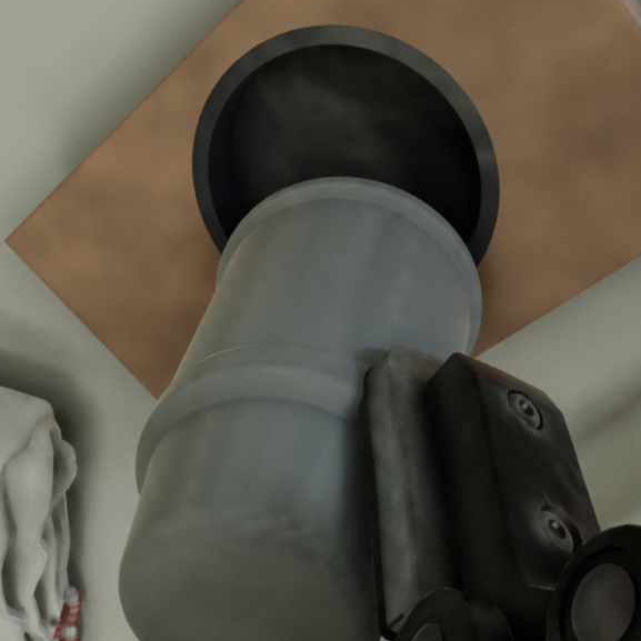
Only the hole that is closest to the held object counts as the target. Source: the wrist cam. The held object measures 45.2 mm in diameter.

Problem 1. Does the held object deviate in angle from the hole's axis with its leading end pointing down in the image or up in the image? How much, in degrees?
2 deg up

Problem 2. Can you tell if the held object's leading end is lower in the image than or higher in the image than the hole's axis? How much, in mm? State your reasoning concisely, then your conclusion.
Leading end at (348, 298), hole at (339, 188)
Gap along the axis ≈ 8.9 mm
Pushed straight in, it lands at (361, 277)
Its miss has a component of 85.9 px down in the image
Scale that way ≈ 5.28 px/mm
Offset = 85.9 / 5.28 = 16.3 mm
So: 16.3 mm lower

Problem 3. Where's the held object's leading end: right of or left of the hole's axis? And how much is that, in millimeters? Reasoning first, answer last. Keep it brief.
Leading end at (348, 298), hole at (339, 188)
Gap along the axis ≈ 8.9 mm
Pushed straight in, it lands at (361, 277)
Its miss has a component of 22.1 px right
Scale that way ≈ 5.55 px/mm
Offset = 22.1 / 5.55 = 4.0 mm
So: 4.0 mm right

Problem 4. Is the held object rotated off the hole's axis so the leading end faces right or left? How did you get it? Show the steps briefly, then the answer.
Leading end at (348, 298)
50 mm back along its center line: (288, 492)
If it were straight, that would be at (245, 474)
The difference has a component of 41.6 px right
At about 7.7 px/mm, that's 41.6 / 7.7 = 5.4 mm
Its rear end leans asin(5.4 / 50) = 6° that way, so its leading end points left
So: left
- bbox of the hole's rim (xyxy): [207, 45, 480, 314]
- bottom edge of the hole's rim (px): (340, 313)
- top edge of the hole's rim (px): (339, 43)
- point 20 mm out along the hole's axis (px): (305, 232)
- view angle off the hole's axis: 25 deg
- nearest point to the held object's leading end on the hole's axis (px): (325, 207)
